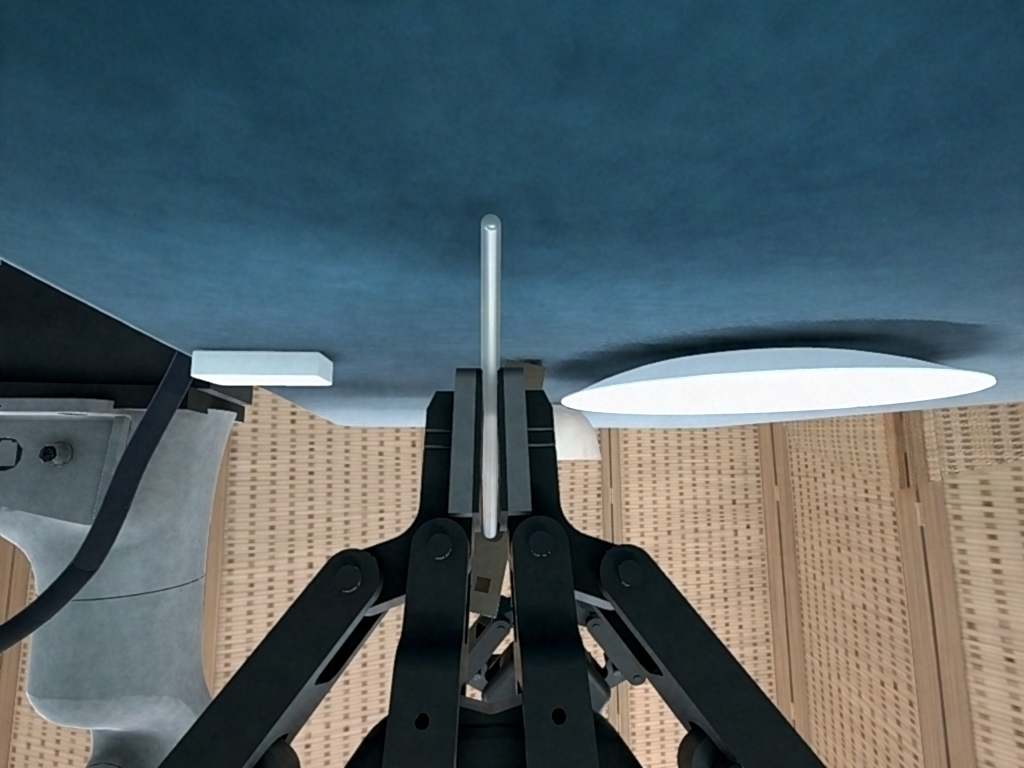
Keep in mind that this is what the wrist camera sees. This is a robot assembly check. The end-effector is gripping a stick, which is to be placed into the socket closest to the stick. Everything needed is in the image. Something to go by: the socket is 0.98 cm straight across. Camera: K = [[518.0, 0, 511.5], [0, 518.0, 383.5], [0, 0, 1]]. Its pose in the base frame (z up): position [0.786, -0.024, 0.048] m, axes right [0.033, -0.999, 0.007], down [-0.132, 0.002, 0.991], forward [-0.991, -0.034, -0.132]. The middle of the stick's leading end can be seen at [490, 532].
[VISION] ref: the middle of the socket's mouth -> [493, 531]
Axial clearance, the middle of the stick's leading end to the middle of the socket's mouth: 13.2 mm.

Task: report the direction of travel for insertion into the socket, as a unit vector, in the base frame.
[-1.00, 0.00, 0.00]
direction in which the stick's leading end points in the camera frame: [-0.04, 0.55, 0.83]
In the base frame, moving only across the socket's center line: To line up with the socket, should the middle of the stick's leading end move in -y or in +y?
-y
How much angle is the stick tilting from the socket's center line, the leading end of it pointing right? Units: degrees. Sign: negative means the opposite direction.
0
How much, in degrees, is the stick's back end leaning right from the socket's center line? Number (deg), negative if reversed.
0
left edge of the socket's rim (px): [483, 531]
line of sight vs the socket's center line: 8 degrees
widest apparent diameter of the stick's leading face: 13 px
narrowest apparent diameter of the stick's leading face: 12 px
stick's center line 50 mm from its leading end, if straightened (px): [488, 553]
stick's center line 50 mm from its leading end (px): [490, 491]
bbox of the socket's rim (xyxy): [483, 521, 503, 542]
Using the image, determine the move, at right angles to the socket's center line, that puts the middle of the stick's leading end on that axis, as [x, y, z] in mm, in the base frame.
[0.0, -1.7, 1.7]
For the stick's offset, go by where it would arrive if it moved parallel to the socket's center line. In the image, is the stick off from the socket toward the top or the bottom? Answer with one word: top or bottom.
top
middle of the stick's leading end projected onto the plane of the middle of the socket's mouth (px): [490, 528]
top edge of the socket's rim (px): [493, 521]
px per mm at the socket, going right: 2.0
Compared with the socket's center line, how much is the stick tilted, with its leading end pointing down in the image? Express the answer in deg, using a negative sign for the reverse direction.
26
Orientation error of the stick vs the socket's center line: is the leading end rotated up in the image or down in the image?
down
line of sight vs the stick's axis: 17 degrees
